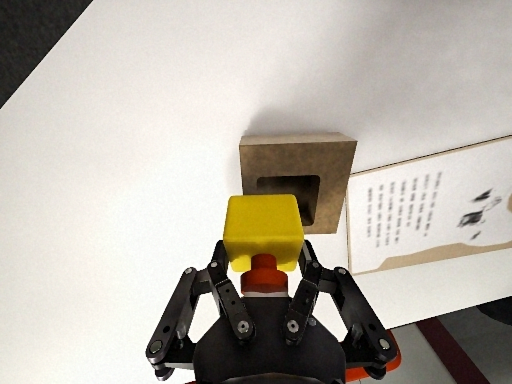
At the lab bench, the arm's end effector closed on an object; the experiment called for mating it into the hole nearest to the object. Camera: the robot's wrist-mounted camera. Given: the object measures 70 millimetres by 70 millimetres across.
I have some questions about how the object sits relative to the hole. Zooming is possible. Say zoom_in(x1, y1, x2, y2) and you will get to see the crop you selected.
zoom_in(180, 100, 400, 320)
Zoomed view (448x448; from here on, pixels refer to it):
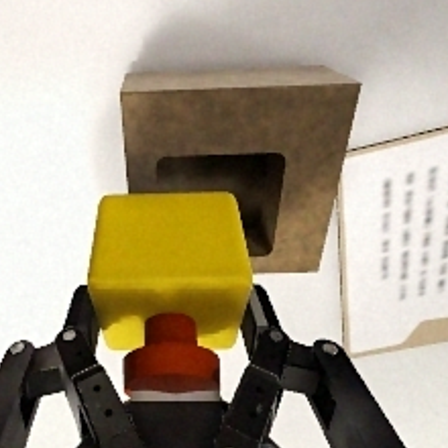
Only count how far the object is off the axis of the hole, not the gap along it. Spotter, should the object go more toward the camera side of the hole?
Yes
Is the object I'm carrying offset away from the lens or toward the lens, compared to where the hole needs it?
It's offset away from the lens.
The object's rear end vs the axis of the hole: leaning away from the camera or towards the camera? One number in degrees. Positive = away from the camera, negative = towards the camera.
16
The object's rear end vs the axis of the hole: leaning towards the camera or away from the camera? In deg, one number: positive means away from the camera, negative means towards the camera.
16
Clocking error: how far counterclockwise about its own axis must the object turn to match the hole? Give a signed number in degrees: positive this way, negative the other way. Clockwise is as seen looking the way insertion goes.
0
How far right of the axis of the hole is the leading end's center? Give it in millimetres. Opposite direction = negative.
-30.7
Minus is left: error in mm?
-30.7 mm
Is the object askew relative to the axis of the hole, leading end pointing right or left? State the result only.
right
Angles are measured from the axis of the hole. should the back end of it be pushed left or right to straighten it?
right
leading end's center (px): (167, 231)
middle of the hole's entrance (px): (218, 210)
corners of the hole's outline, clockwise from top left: (155, 156), (287, 152), (271, 256), (159, 259)
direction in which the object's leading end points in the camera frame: [0.00, -0.70, 0.71]
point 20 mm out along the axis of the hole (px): (224, 230)
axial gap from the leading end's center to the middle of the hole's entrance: 9.2 mm
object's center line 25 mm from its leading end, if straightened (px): (169, 260)
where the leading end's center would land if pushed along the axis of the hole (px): (167, 222)
